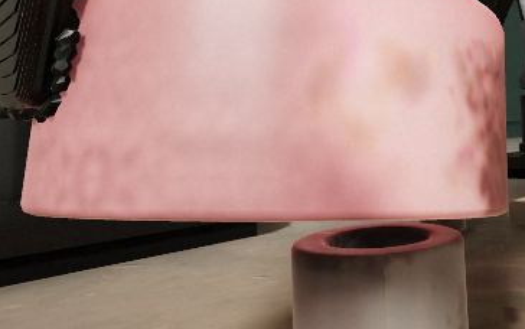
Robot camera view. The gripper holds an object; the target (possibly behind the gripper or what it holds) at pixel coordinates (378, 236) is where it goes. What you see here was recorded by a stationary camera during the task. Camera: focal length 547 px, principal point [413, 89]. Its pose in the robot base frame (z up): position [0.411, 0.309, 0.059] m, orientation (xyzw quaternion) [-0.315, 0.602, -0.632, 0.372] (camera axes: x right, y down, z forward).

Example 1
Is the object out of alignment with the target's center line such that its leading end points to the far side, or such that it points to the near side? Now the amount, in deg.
near side, 6 deg
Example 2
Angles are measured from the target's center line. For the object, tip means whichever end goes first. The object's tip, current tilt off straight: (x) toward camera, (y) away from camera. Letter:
x
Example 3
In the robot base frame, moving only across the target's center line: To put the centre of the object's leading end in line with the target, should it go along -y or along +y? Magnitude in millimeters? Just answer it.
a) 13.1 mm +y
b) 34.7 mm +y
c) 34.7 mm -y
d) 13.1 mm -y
d
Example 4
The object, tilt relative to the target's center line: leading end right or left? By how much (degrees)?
left, 4 deg
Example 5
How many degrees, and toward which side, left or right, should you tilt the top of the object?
4 degrees, left
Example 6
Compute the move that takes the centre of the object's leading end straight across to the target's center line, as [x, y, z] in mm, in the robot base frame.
[-6.0, -13.1, 0.0]
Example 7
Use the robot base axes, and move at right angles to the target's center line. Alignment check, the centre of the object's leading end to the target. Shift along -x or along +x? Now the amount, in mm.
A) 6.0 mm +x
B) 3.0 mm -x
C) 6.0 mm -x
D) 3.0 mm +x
C
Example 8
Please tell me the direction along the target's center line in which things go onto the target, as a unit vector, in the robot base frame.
[0.00, 0.00, -1.00]
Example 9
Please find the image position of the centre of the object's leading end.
[286, 211]
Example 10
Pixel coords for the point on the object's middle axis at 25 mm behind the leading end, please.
[294, 60]
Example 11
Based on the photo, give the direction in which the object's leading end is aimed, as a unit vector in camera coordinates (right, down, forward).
[-0.01, 0.98, -0.19]
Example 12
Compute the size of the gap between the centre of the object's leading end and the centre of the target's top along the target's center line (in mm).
4.9 mm
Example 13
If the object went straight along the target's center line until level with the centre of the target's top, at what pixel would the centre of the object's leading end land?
[287, 242]
